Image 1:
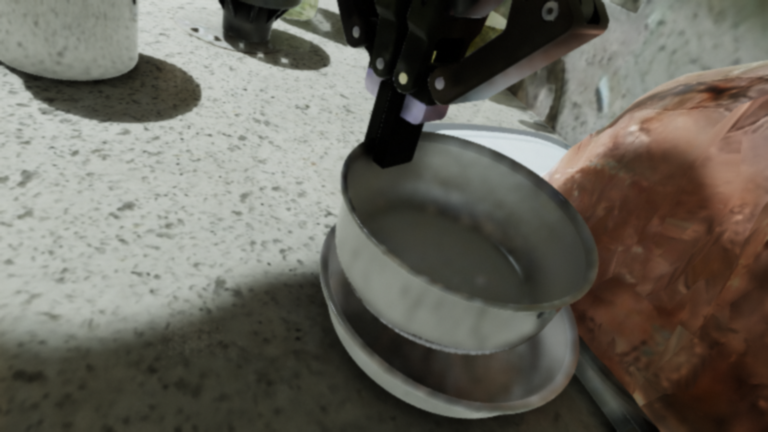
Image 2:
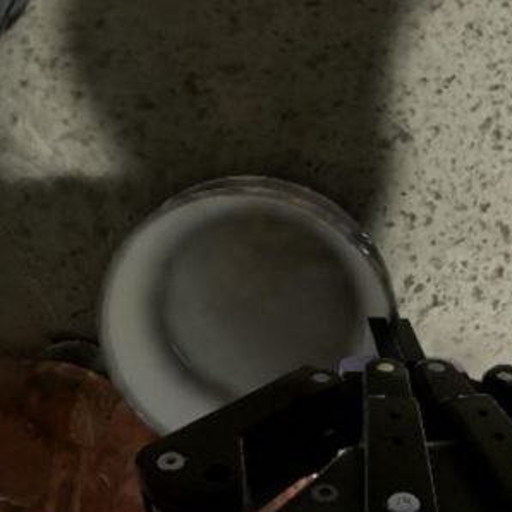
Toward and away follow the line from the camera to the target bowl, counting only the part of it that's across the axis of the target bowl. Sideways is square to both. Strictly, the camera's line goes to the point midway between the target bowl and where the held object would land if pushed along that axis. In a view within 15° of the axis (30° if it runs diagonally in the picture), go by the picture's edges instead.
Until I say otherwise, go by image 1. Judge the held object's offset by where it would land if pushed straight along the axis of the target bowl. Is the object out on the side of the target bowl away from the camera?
No
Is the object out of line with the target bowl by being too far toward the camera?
Yes
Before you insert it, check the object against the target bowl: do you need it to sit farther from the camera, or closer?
Farther
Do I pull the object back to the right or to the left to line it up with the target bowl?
right
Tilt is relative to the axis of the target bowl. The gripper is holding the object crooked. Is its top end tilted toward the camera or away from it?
toward
